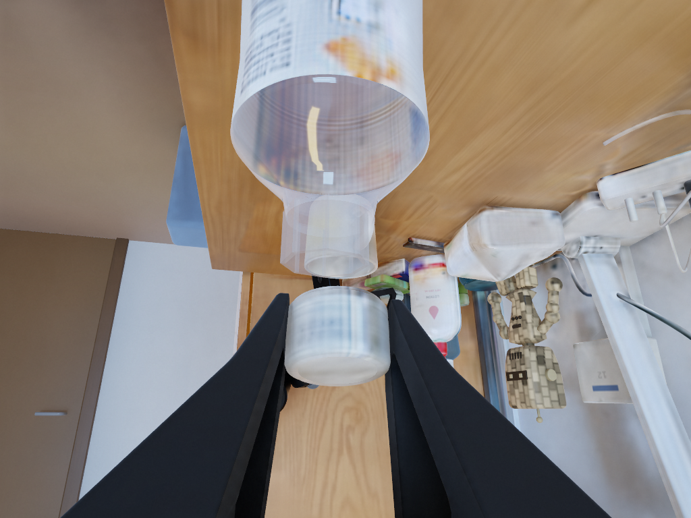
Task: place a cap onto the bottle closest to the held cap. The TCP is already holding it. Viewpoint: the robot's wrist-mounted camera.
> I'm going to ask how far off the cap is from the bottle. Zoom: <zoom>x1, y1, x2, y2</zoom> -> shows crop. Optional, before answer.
<zoom>230, 220, 440, 430</zoom>
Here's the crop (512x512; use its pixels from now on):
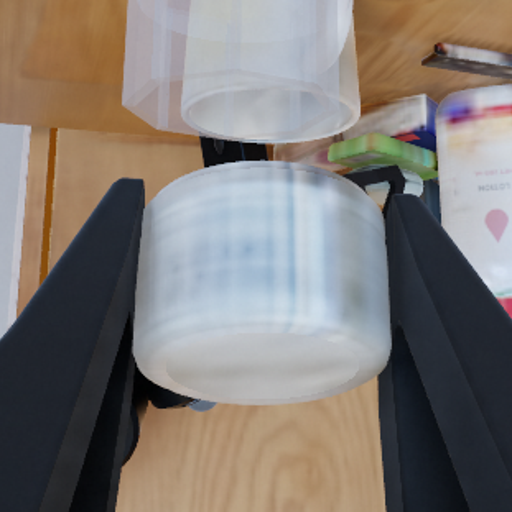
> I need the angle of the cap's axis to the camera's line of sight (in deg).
62
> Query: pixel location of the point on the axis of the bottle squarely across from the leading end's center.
(230, 184)
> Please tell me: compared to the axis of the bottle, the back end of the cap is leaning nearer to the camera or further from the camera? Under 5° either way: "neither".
Nearer
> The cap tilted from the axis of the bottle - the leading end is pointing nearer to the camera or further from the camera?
Further
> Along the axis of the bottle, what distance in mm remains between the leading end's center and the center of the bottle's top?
8.8 mm
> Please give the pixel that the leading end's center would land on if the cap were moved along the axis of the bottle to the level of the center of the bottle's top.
(262, 144)
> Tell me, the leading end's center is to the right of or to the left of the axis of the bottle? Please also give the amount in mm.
3.7 mm right
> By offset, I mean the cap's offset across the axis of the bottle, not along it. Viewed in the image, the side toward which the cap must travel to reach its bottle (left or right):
Left
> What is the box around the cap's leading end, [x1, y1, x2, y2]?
[149, 156, 373, 261]
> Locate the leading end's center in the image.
(261, 213)
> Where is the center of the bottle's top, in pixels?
(231, 108)
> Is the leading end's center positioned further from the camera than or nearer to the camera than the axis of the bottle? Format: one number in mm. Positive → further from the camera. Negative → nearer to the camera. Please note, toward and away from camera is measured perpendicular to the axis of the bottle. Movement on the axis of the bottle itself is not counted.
13.7
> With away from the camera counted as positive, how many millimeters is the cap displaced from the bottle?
13.7 mm
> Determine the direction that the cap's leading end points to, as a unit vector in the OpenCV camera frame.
[-0.02, -0.82, 0.57]
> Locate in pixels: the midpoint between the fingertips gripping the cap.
(264, 220)
